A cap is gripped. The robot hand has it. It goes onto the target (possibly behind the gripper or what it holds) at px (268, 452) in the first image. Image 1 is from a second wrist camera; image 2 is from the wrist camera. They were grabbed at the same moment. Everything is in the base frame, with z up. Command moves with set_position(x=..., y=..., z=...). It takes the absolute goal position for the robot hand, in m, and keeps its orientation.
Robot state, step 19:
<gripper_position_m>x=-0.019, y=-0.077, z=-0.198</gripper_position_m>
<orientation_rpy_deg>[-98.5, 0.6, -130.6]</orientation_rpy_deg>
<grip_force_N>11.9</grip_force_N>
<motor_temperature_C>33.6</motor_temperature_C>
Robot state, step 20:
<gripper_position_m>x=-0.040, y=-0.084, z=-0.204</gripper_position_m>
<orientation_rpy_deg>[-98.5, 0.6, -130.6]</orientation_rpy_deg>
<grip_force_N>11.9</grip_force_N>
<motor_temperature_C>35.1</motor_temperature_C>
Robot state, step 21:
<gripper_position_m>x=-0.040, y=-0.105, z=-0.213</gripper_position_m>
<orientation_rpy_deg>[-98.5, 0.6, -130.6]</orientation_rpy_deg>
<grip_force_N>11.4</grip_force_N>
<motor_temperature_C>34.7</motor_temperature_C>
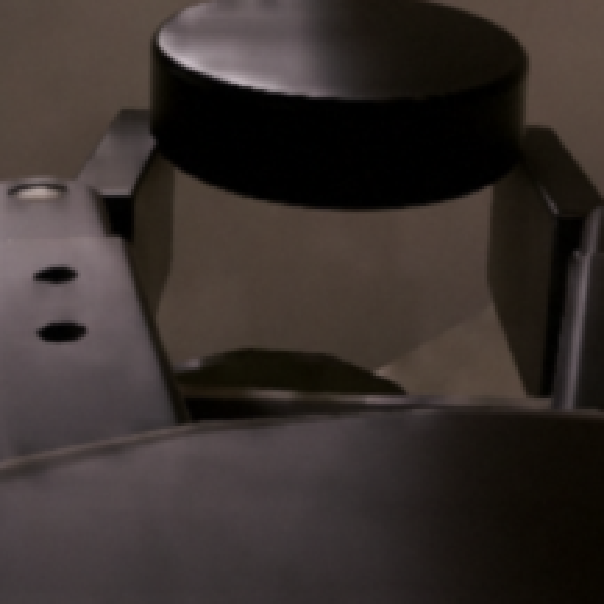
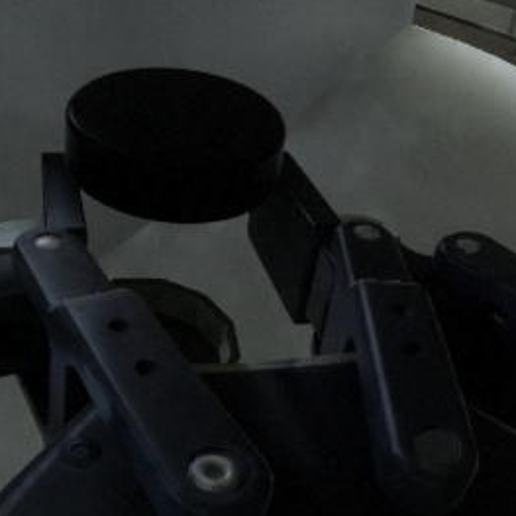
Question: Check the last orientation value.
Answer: [-98.5, 0.6, -130.6]

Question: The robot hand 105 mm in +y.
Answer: set_position(x=-0.040, y=0.000, z=-0.213)

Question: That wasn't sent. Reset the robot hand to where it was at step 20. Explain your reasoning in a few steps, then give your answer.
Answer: Now at x=-0.040, y=-0.105, z=-0.213
Move by x=0.000, y=0.021, z=0.009
x: -0.040 + 0.000 = -0.040
y: -0.105 + 0.021 = -0.084
z: -0.213 + 0.009 = -0.204
So: set_position(x=-0.040, y=-0.084, z=-0.204)

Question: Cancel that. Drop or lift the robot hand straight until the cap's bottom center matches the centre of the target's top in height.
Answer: set_position(x=-0.040, y=-0.105, z=-0.240)
